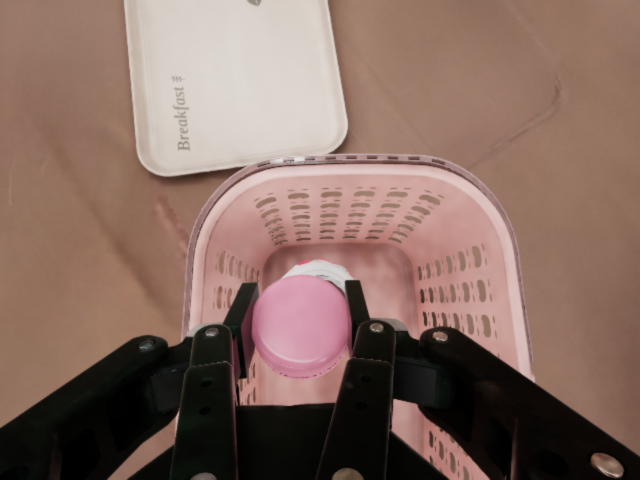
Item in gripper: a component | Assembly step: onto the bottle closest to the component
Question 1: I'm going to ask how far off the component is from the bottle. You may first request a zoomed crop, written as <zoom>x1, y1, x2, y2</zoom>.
<zoom>200, 250, 410, 460</zoom>
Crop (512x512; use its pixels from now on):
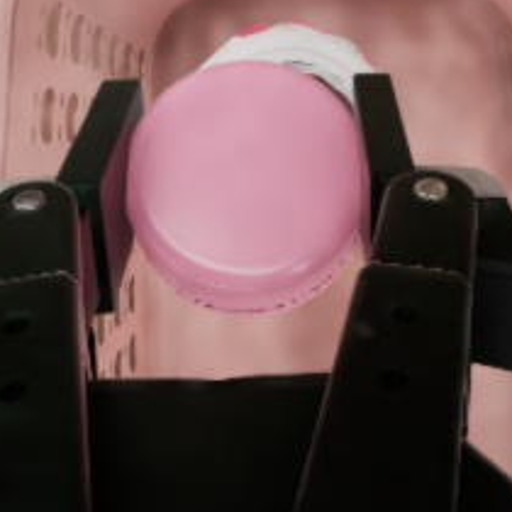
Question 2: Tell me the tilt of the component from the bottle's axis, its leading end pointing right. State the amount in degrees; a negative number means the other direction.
+1.6
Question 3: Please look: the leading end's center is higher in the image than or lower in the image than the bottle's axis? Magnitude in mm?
lower, 7.7 mm
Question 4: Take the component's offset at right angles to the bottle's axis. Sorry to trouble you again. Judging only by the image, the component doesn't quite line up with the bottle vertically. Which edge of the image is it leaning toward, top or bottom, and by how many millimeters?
Bottom, 7.7 mm
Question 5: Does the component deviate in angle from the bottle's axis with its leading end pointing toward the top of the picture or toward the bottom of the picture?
down
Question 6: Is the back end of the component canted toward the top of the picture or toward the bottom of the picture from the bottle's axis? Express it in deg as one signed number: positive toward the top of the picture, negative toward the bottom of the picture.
+24.7
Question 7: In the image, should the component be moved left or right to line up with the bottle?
Right
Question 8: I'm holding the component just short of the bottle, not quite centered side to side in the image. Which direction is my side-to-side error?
Leftward.
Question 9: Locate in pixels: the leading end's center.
(250, 197)
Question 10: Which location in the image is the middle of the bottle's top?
(289, 147)
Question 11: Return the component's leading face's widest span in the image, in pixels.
231 px
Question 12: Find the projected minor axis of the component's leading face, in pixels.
221 px
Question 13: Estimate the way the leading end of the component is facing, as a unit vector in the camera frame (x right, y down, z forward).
[0.02, 0.54, 0.84]
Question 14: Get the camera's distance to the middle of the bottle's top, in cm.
18.3 cm
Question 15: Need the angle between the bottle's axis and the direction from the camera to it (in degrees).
2.9°
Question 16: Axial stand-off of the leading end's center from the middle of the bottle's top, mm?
Hard to tell when looking along the axis: roughly 14 to 33 mm. A side view would settle it.
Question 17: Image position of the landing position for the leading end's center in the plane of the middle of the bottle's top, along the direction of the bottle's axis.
(253, 188)
